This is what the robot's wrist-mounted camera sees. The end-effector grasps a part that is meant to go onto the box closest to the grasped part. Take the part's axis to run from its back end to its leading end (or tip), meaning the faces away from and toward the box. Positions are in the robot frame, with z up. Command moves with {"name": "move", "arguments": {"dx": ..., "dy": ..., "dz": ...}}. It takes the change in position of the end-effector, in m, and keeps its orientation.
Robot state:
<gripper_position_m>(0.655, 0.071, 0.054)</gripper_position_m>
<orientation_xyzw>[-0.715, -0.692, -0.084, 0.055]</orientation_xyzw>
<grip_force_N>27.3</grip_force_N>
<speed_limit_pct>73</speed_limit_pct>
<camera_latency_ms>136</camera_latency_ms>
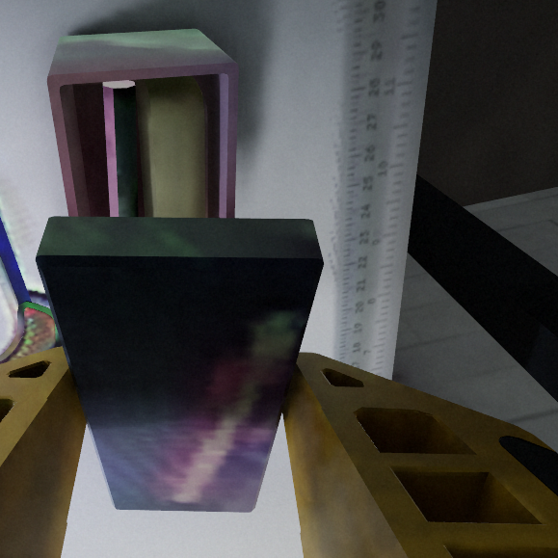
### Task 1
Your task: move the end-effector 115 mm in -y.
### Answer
{"name": "move", "arguments": {"dx": 0.000, "dy": -0.115, "dz": 0.000}}

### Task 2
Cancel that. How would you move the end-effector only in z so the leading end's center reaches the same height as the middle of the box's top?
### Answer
{"name": "move", "arguments": {"dx": 0.000, "dy": 0.000, "dz": -0.016}}
